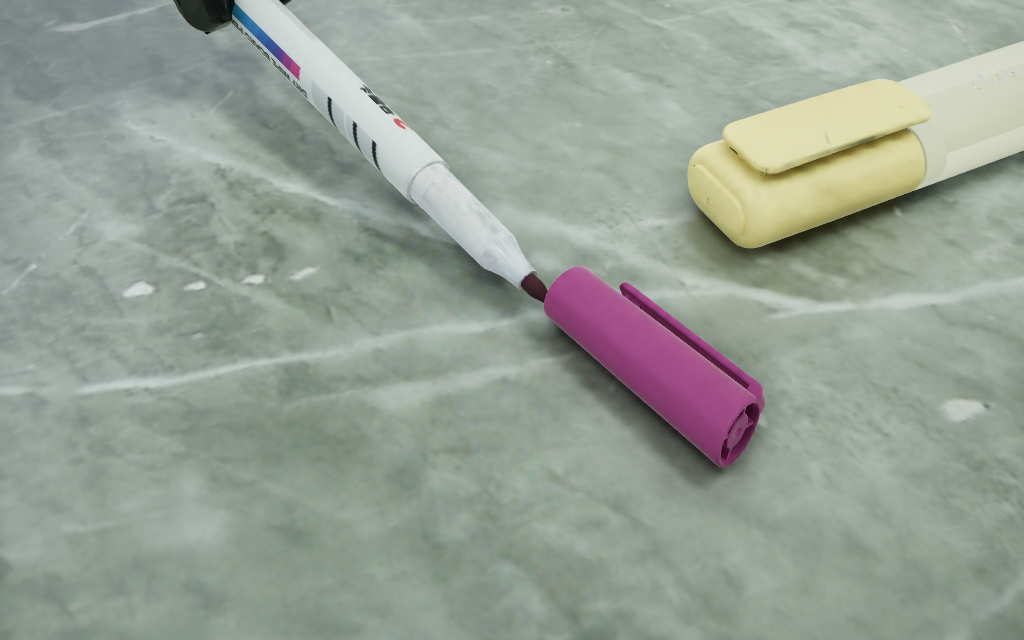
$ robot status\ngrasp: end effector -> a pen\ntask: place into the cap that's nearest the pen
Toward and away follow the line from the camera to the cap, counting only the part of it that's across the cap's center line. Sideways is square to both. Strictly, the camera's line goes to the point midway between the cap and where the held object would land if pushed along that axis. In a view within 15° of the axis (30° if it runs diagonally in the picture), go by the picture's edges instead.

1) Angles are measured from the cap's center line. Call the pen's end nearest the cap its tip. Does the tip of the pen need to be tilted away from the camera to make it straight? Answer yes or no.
no
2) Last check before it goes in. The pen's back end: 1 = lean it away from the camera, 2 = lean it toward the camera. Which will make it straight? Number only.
1
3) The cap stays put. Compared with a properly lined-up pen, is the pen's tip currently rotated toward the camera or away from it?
The tip is rotated 7.3° away from the camera.
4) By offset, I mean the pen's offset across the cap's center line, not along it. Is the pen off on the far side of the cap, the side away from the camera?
No
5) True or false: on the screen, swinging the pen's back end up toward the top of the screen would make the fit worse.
True
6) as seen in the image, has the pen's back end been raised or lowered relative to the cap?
it's been raised.
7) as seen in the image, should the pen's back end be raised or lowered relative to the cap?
it should be lowered.
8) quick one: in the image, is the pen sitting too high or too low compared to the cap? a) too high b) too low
b
